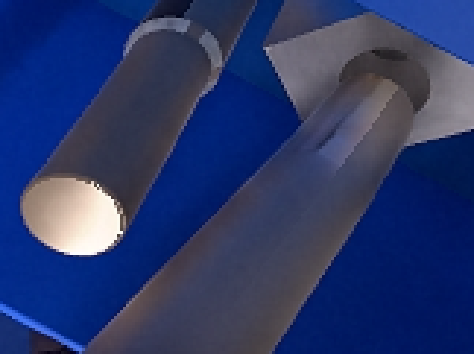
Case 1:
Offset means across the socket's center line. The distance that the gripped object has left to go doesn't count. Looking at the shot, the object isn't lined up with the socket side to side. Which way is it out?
Left

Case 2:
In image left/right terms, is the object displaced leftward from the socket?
Yes

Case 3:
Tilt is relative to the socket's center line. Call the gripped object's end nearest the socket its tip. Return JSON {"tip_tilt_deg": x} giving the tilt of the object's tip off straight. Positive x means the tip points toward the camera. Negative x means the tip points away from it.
{"tip_tilt_deg": -9}

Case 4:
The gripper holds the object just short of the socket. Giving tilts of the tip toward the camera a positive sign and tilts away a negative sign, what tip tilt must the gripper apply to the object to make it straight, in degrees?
+9°

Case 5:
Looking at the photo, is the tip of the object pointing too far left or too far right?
It's pointing too far right.

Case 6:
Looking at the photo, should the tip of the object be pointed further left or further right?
It should be pointed further left.
